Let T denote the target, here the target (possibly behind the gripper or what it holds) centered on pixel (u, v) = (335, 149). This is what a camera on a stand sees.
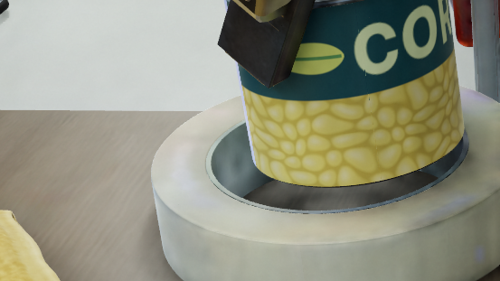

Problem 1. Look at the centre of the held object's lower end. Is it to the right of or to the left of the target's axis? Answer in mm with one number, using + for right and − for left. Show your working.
Bottom at (357, 141), target at (335, 149)
Gap along the axis ≈ 4.1 mm
Pushed straight in, it lands at (358, 153)
Its miss has a component of 22.3 px right
Scale that way ≈ 3.33 px/mm
Offset = 22.3 / 3.33 = 6.7 mm
Final answer: 6.7

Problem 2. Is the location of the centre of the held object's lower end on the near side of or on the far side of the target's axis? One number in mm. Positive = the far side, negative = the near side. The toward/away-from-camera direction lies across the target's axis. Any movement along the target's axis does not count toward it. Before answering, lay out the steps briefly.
Bottom at (357, 141), target at (335, 149)
Gap along the axis ≈ 4.1 mm
Pushed straight in, it lands at (358, 153)
Its miss has a component of 6.2 px to the near side
Scale that way ≈ 1.47 px/mm
Offset = 6.2 / 1.47 = 4.2 mm
Final answer: -4.2

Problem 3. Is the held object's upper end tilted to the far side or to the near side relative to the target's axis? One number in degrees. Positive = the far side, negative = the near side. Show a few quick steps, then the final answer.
If it were straight, the held object would be seen about 64° from end-on
It's seen about 67° from end-on
Its upper end leans 67 - 64 = 3° to the far side, so its bottom points to the near side
Final answer: 3
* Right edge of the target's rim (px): (463, 137)
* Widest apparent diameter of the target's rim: 254 px
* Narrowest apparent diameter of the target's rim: 111 px
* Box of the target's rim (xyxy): [210, 97, 461, 210]
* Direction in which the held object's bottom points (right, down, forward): [0.17, 0.90, 0.39]
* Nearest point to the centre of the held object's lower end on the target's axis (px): (334, 137)
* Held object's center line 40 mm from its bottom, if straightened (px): (346, 17)
